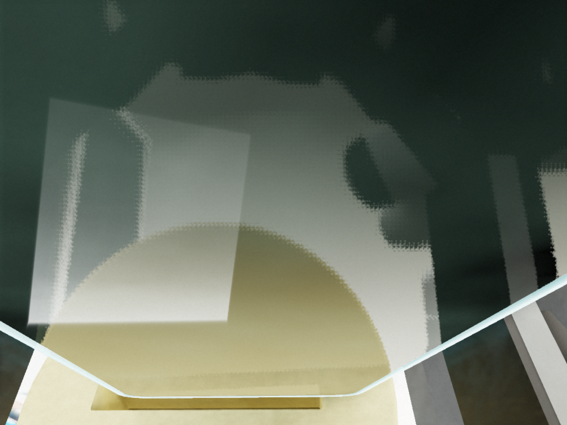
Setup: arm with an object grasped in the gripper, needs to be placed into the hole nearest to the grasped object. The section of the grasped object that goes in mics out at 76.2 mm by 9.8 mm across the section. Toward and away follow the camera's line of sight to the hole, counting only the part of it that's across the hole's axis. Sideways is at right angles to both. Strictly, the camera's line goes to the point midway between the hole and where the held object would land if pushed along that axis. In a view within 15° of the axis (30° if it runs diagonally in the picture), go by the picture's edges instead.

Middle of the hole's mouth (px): (207, 391)
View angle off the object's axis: 8°
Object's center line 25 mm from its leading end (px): (244, 368)
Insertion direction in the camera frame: [0.05, 0.71, 0.70]
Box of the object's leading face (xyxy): [138, 366, 344, 398]

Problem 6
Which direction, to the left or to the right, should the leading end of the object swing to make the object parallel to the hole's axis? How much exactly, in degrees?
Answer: 1° right
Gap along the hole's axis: 6 mm

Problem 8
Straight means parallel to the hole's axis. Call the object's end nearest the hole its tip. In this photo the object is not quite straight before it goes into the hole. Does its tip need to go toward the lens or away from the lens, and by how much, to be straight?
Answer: Toward the lens, 17°
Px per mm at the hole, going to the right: 3.0
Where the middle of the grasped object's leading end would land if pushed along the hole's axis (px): (245, 389)

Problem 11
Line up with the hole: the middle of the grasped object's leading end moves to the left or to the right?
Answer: Left

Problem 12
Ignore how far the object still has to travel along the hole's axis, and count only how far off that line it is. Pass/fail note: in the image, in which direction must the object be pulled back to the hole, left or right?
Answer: Left
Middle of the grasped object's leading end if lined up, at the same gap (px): (204, 383)
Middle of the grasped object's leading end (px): (243, 381)

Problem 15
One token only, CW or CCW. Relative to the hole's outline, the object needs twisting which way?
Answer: CW
